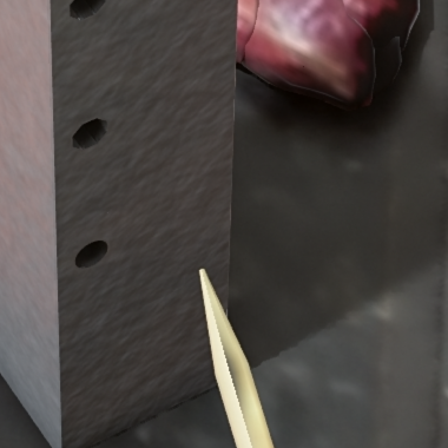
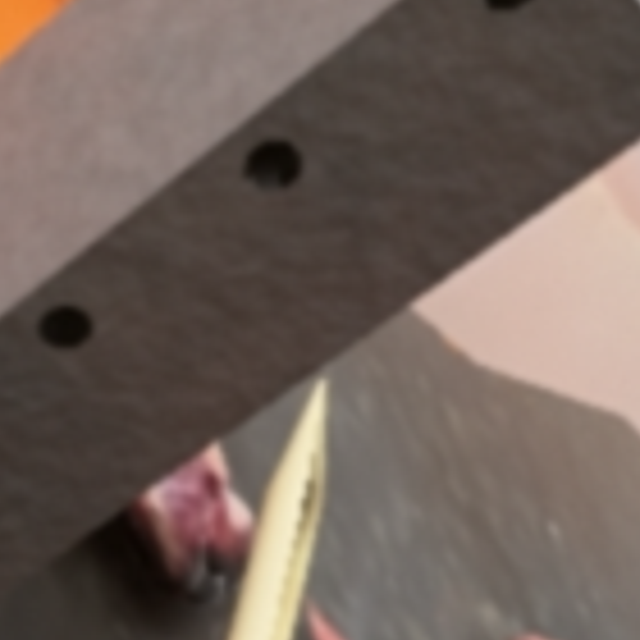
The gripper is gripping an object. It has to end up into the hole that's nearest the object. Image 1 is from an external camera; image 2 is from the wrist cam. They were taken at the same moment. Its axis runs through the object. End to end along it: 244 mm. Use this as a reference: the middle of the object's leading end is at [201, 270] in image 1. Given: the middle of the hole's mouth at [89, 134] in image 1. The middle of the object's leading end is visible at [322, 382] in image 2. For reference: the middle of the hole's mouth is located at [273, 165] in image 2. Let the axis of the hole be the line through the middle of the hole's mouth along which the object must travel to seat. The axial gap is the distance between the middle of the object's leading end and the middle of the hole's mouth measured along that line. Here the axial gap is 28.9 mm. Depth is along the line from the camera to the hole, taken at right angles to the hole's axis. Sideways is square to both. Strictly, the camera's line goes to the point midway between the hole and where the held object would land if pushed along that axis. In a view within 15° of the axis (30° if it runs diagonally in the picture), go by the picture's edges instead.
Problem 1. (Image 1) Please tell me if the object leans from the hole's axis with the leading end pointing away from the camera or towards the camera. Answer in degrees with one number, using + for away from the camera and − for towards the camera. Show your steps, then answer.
If it were straight, the object would be seen about 59° from end-on
It's seen about 66° from end-on
Its tail end leans 66 - 59 = 7° away from the camera, so its leading end points towards the camera
Answer: -7
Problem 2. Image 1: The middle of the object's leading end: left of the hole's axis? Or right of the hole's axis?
Right
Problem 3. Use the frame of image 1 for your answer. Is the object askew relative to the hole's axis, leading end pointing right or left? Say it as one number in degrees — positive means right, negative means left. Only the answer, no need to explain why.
+19
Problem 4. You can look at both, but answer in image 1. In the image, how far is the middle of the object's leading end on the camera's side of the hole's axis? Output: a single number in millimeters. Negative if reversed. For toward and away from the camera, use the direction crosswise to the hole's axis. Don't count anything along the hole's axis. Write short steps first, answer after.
Image 1: leading end at [201, 270], hole at [89, 134]
Image 2: leading end at [322, 382], hole at [273, 165]
Let g be the gap along the axis, d the offset away from image 1's camera, and s the offset to the right in image 1
s ≈ 1.1 mm
In image 1 it looks 25.3 mm out along the axis: 0.83 g + 0.56 d = 25.3
In image 2 it looks -0.9 mm across the axis (right is positive): -0.66 d + 0.75 s = -0.9
Solving: g = 28.7 mm, d = 2.6 mm
Answer: -2.6
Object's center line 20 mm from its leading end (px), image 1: [239, 394]
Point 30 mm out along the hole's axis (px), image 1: [194, 272]
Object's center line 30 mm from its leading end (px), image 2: [264, 620]
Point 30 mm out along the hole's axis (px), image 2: [328, 366]
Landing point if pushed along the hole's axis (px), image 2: [270, 189]
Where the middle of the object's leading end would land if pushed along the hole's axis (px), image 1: [101, 137]
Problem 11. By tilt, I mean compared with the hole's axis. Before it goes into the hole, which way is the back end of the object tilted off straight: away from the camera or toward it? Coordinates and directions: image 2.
The back end is tilted 8° toward the camera.
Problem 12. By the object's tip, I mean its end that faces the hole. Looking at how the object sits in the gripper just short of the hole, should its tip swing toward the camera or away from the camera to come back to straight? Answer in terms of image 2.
Its tip should swing 8° toward the camera.
